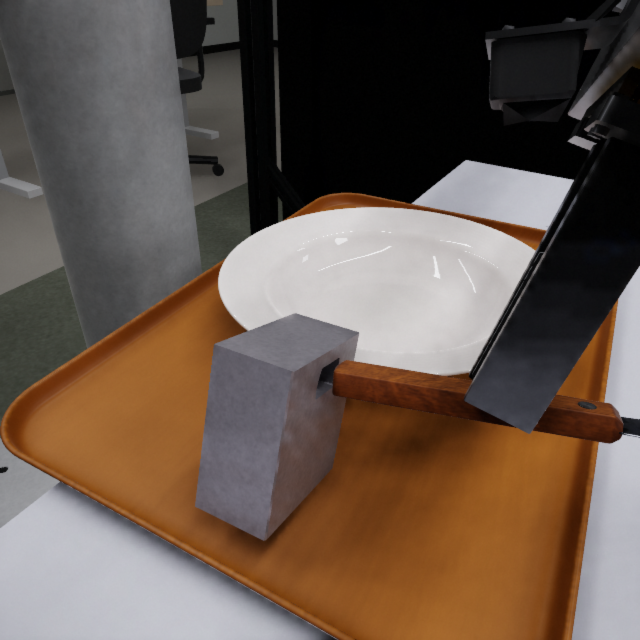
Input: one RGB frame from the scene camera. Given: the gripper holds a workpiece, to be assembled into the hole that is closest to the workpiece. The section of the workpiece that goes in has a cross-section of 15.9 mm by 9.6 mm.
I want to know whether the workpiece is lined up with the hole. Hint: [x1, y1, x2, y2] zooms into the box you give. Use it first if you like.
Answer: [270, 240, 510, 480]
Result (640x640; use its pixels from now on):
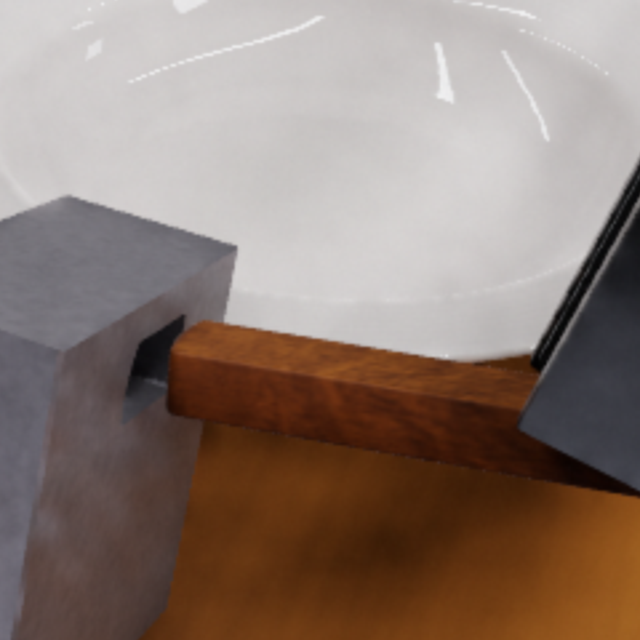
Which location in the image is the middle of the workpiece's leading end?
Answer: x=175, y=364
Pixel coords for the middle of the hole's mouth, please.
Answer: x=153, y=368
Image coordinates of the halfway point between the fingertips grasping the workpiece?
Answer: x=609, y=425
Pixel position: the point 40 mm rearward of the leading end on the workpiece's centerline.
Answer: x=455, y=412
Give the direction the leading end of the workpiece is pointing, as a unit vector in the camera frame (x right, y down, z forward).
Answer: [-0.95, -0.13, 0.29]
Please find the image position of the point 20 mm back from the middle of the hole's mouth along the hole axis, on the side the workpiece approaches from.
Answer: x=280, y=412
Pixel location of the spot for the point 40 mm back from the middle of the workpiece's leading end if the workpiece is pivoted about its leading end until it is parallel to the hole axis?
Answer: x=443, y=455
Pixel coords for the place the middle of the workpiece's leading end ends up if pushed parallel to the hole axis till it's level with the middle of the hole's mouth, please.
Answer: x=155, y=357
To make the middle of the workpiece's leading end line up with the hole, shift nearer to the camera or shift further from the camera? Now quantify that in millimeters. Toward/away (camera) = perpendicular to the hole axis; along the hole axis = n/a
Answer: Further, 1.1 mm
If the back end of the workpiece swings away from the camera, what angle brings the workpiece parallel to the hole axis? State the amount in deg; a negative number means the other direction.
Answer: -4
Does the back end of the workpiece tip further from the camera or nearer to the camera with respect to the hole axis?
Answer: Further
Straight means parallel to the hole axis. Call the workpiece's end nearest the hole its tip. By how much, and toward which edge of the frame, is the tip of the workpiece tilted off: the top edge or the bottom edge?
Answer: 9° toward the bottom edge
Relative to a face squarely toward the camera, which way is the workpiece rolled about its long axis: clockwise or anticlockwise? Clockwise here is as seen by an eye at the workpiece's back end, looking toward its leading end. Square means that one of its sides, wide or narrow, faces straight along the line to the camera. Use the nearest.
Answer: Anticlockwise
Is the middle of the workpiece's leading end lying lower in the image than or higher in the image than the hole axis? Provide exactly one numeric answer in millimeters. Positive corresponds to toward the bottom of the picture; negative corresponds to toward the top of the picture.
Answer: -1.6
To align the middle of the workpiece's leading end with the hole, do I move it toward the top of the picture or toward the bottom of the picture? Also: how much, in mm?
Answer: Down, 1.6 mm
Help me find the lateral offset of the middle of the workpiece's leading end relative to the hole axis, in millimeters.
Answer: 1.9 mm
